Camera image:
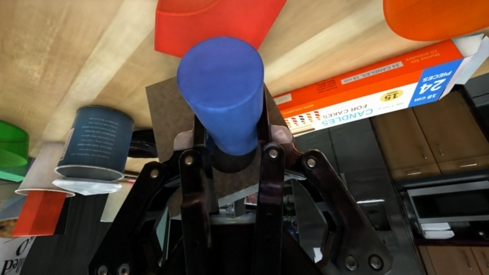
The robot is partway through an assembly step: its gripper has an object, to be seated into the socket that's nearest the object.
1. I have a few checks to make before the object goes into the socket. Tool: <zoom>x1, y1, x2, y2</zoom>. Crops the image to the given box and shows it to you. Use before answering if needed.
<zoom>140, 0, 370, 230</zoom>
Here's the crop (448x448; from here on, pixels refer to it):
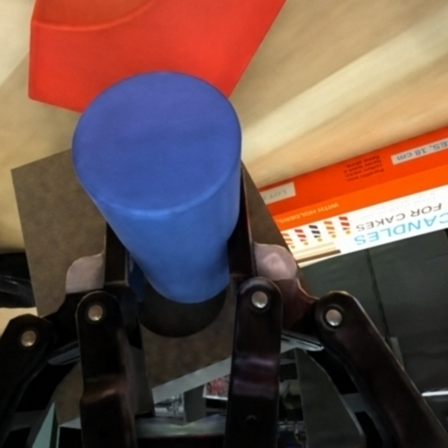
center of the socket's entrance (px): [177, 289]
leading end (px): [190, 258]
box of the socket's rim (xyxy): [129, 245, 226, 337]
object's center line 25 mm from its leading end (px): [182, 233]
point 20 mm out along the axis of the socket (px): [168, 268]
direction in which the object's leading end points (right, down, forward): [0.07, 0.32, 0.95]
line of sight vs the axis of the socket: 23.7°
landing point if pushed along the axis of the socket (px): [192, 266]

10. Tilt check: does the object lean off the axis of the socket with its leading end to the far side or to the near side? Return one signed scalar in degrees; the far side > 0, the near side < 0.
6.5

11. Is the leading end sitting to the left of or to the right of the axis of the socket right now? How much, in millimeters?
9.1 mm right

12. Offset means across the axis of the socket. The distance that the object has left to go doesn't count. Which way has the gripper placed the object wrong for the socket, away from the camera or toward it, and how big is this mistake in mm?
Away from the camera, 7.6 mm.
